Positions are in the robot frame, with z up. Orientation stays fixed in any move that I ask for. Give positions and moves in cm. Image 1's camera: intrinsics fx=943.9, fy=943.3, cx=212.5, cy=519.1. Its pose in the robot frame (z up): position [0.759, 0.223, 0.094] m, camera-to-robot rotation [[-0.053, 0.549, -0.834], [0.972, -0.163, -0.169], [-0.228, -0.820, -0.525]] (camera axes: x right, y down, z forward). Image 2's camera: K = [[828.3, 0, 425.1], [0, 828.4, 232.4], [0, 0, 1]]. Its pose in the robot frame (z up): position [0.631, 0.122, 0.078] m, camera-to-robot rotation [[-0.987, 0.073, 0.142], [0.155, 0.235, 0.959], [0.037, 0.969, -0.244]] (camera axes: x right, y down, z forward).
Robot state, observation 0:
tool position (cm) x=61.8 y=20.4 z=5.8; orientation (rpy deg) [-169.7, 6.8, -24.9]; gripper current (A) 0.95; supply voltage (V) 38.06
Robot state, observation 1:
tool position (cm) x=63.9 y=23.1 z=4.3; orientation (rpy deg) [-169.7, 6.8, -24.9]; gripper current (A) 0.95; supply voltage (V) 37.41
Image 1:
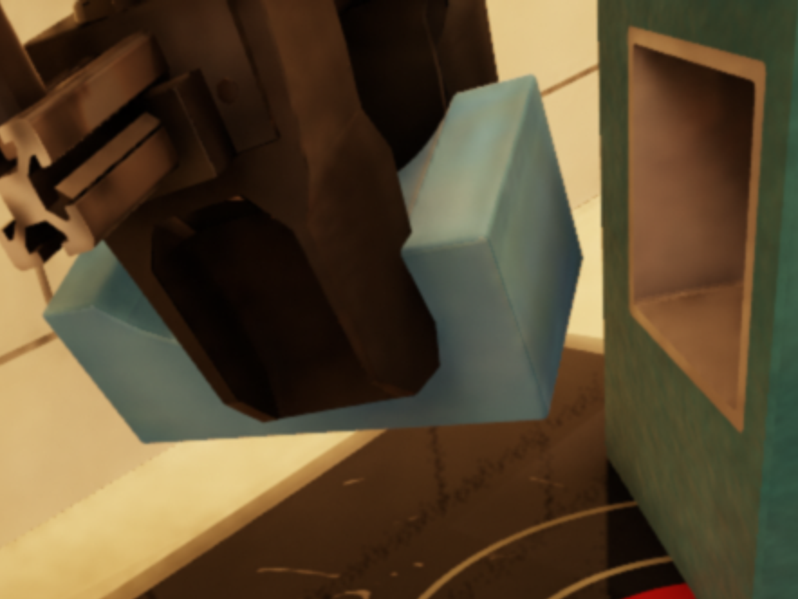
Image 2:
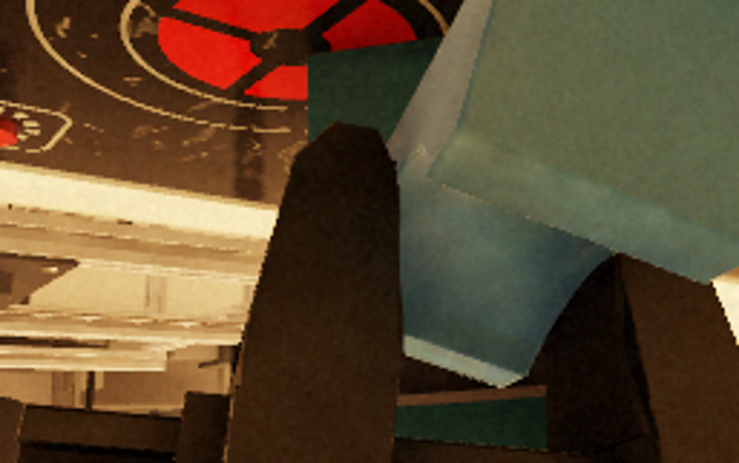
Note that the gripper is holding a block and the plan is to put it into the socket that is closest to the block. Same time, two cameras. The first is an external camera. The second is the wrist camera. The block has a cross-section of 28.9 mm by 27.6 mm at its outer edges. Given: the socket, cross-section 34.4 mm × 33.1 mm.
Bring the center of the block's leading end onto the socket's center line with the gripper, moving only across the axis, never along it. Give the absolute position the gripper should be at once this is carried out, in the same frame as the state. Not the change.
x=63.9 y=23.1 z=4.3
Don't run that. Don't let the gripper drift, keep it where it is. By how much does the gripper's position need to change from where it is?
x=0.0 y=0.0 z=0.0
